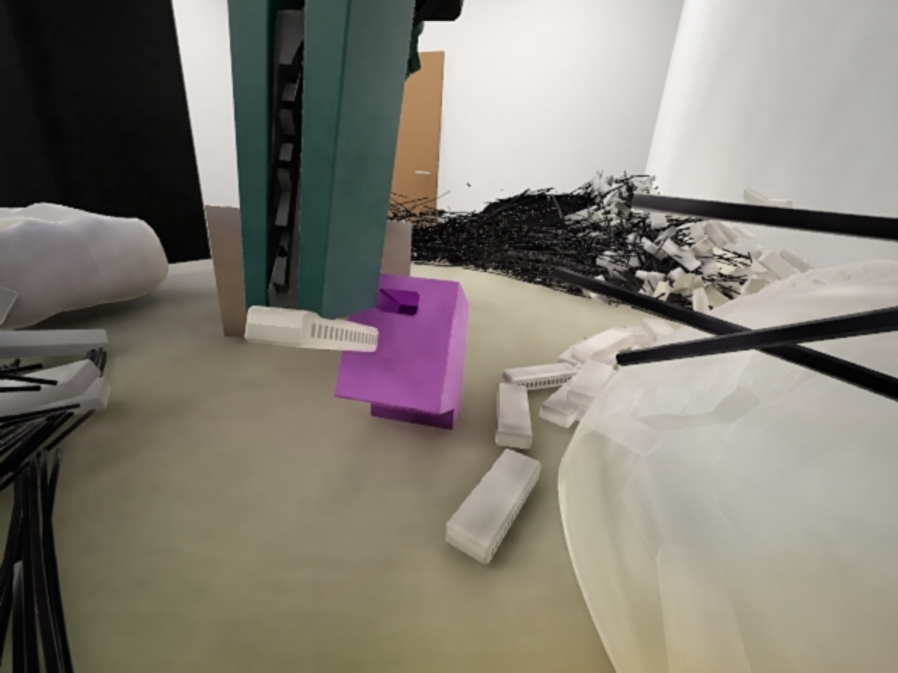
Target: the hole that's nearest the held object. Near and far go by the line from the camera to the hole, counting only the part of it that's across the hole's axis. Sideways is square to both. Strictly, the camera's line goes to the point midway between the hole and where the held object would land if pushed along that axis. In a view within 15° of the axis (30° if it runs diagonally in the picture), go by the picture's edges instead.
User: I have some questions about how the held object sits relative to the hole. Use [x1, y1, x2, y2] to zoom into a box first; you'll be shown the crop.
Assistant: [280, 210, 490, 420]
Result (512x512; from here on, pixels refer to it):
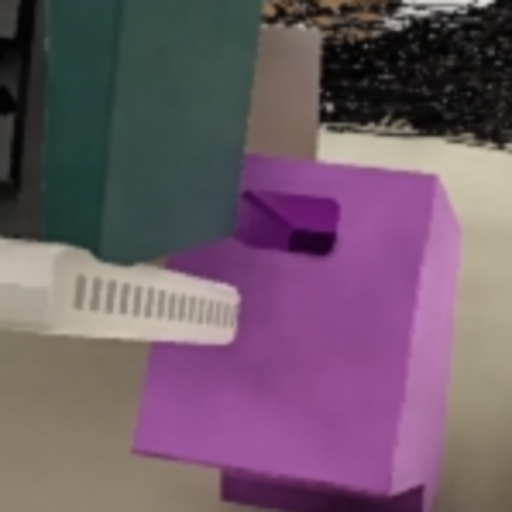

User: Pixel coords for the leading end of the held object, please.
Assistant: (188, 311)

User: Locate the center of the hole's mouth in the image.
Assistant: (286, 222)

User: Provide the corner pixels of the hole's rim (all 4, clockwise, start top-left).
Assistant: (241, 188), (342, 199), (332, 257), (230, 244)

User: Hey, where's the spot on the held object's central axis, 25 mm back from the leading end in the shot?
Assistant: (48, 290)

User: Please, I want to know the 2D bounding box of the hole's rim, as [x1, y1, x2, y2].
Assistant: [230, 188, 342, 257]

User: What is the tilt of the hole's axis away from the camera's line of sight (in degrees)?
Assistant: 21 degrees

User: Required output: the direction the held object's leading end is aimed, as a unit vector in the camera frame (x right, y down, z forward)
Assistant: [0.15, 0.06, 0.99]

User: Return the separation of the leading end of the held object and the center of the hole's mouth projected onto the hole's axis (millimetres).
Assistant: 8 mm

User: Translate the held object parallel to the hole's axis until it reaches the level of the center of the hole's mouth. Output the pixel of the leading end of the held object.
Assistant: (216, 321)

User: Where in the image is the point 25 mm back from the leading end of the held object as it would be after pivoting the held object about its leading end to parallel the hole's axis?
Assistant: (50, 264)

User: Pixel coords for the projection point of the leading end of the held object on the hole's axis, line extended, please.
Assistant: (263, 204)

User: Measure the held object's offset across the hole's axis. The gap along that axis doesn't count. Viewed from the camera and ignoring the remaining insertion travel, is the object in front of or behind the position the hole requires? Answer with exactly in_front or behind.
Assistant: behind

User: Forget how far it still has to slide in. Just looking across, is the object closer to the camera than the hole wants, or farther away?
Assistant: farther away

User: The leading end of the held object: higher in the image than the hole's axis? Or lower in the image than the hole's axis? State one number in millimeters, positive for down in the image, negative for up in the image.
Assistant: 13

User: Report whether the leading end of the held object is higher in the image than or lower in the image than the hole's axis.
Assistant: lower

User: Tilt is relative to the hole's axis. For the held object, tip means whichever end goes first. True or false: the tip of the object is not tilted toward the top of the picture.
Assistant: False

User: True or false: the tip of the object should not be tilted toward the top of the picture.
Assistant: True
